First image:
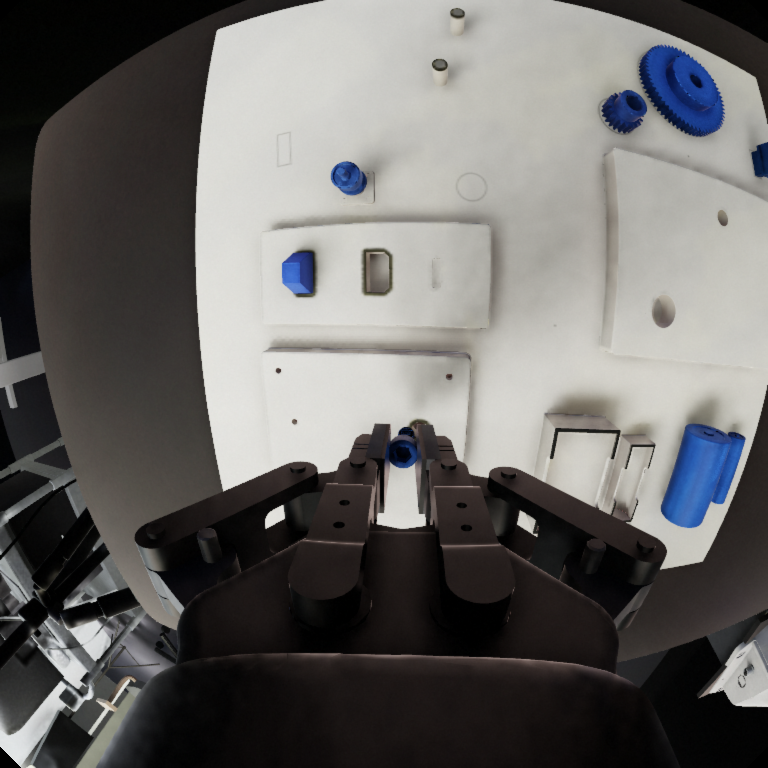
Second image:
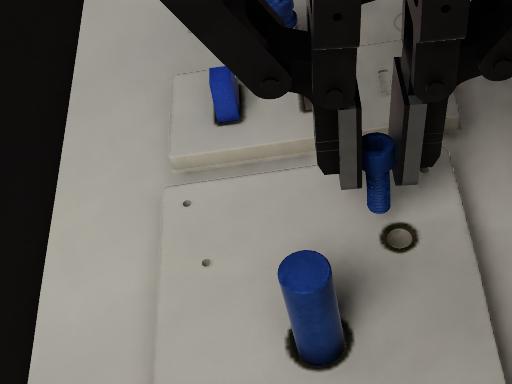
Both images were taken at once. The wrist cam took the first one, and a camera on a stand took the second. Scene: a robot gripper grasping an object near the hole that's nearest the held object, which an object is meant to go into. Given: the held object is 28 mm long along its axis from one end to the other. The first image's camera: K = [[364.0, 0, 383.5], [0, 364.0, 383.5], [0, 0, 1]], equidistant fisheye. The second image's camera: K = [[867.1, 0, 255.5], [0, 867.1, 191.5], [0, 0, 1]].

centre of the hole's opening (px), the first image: (419, 430)
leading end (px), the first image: (406, 434)
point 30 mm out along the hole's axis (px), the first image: (416, 457)
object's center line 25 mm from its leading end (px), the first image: (403, 451)
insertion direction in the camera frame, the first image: [0.15, -0.27, 0.95]
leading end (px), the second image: (378, 206)
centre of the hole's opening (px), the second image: (399, 237)
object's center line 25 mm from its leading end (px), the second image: (375, 150)
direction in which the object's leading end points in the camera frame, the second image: [0.14, 0.73, 0.67]
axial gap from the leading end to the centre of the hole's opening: 14.2 mm
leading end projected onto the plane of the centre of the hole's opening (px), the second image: (381, 231)
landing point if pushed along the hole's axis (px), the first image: (408, 423)

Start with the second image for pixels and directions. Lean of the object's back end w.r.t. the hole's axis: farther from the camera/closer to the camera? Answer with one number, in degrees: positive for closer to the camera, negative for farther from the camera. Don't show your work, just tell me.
-6.9

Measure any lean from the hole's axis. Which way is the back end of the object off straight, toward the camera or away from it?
Away from the camera, by 6.9°.

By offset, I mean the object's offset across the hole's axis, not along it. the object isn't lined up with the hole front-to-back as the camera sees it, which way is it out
back, away from the camera

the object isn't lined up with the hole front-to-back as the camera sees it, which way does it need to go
forward, toward the camera

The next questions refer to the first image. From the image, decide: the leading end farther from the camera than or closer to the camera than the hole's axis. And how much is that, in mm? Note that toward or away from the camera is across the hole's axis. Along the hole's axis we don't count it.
closer, 3.0 mm
